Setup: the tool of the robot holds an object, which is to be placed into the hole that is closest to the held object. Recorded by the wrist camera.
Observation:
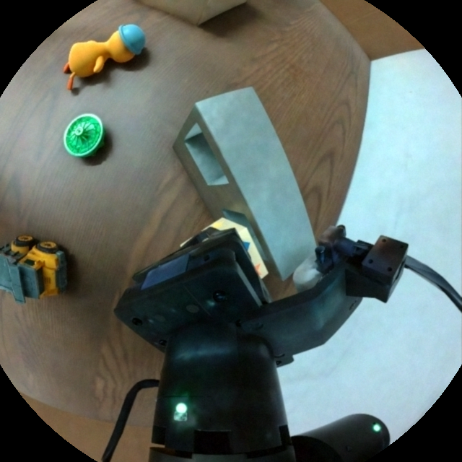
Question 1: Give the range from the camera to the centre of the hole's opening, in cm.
17.3 cm

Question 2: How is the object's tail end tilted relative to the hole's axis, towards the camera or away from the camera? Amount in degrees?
Away, 0.6 deg

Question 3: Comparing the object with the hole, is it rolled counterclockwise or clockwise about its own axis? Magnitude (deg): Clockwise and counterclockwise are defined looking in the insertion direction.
Clockwise, 0.8 deg

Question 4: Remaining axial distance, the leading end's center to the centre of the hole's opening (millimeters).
6 mm

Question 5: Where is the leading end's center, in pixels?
[244, 243]

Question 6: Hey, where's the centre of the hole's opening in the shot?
[243, 233]

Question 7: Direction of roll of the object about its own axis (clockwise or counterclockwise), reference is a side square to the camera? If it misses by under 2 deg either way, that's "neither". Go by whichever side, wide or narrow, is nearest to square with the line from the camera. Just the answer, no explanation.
Clockwise

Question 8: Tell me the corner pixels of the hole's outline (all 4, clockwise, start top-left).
[220, 208], [244, 213], [268, 262], [241, 246]

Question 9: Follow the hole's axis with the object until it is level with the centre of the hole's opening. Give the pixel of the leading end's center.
[249, 240]

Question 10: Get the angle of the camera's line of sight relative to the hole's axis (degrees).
73.1 deg

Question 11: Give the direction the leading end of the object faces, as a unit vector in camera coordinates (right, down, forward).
[0.80, -0.55, 0.23]

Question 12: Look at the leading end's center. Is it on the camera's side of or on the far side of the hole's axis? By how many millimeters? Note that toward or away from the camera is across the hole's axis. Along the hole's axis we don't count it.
Can't tell exactly from this view: probably between 10 mm to the camera's side and 4 mm to the far side. I'd look again from closer, or from another side.
